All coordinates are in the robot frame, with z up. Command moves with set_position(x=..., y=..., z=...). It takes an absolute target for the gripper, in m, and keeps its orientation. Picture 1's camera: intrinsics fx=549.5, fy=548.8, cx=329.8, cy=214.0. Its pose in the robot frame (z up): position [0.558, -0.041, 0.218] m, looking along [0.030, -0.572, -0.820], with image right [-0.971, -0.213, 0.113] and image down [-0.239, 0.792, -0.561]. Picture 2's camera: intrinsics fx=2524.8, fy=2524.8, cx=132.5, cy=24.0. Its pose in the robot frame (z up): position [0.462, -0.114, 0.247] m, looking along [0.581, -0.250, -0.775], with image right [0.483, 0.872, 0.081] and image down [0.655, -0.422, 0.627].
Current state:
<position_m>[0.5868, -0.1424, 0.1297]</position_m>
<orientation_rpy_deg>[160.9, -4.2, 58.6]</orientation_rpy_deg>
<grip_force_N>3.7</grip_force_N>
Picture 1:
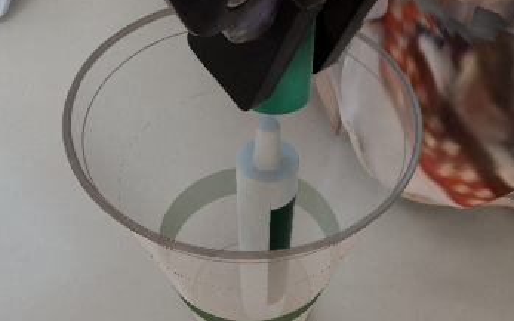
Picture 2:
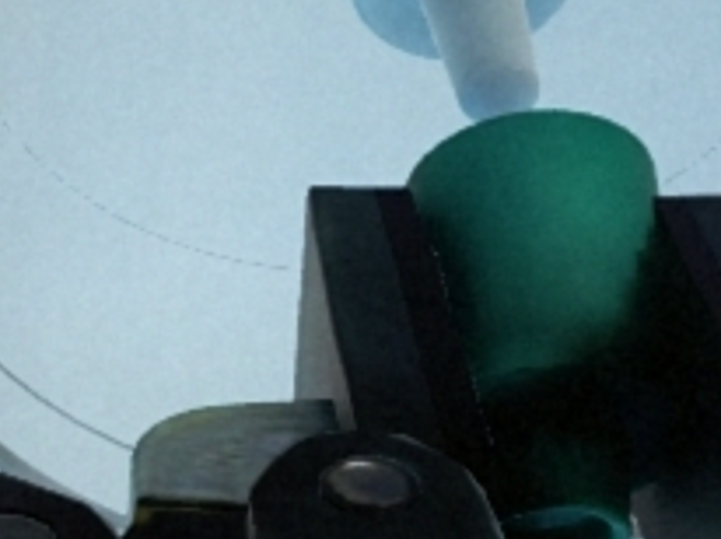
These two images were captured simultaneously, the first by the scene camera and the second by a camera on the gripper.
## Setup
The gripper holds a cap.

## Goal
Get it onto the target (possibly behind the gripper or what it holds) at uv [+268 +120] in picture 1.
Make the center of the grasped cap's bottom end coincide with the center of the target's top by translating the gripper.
set_position(x=0.5883, y=-0.1427, z=0.1204)
